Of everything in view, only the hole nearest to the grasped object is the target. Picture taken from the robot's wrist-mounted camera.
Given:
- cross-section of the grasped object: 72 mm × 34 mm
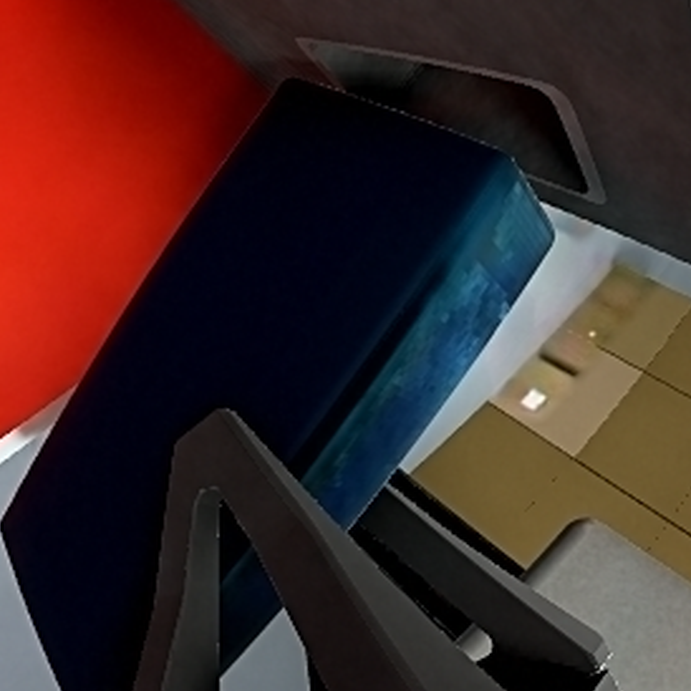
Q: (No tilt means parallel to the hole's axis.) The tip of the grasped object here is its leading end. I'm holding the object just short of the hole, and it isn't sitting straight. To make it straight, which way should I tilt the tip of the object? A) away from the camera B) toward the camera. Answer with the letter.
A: A

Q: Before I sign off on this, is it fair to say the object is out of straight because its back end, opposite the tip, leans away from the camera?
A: Yes
